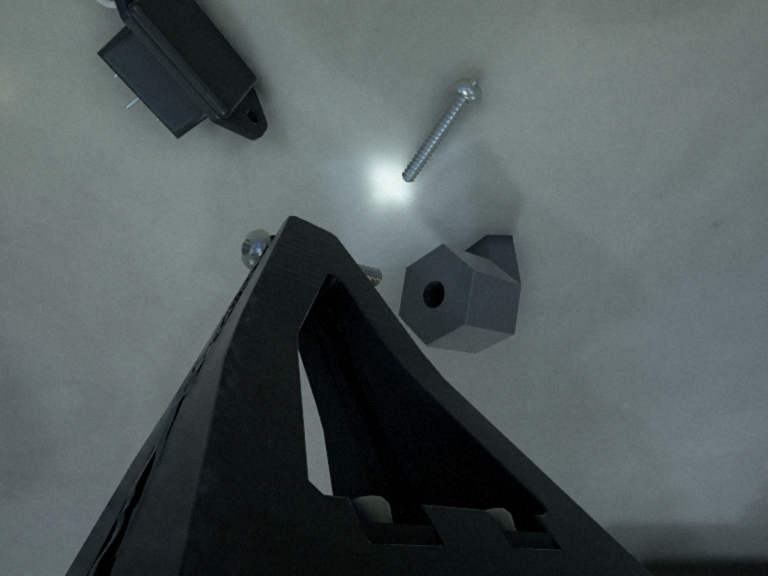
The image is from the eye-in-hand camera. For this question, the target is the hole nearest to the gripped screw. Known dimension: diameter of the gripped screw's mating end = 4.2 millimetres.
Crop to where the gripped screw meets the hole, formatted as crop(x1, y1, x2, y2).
crop(320, 150, 540, 370)
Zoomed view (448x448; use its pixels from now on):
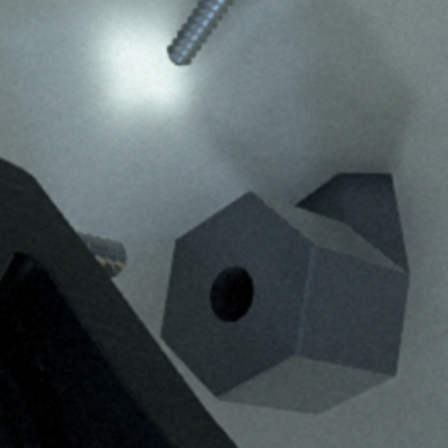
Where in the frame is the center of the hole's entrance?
(231, 294)
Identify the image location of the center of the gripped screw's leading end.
(119, 260)
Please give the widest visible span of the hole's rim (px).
57
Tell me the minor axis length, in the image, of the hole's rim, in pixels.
43
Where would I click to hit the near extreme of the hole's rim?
(253, 299)
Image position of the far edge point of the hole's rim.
(210, 288)
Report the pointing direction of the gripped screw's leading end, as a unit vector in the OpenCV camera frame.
[0.71, 0.15, 0.68]
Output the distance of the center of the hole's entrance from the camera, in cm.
15.2 cm
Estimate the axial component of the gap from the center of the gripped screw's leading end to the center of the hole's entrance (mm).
28
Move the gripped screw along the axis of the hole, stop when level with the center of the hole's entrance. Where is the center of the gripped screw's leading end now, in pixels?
(277, 300)
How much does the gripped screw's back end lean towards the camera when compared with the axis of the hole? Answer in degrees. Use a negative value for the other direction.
0
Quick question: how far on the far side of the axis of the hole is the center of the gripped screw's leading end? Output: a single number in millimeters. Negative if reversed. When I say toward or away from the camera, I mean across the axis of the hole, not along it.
-8
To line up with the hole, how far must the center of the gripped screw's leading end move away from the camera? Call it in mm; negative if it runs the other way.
8
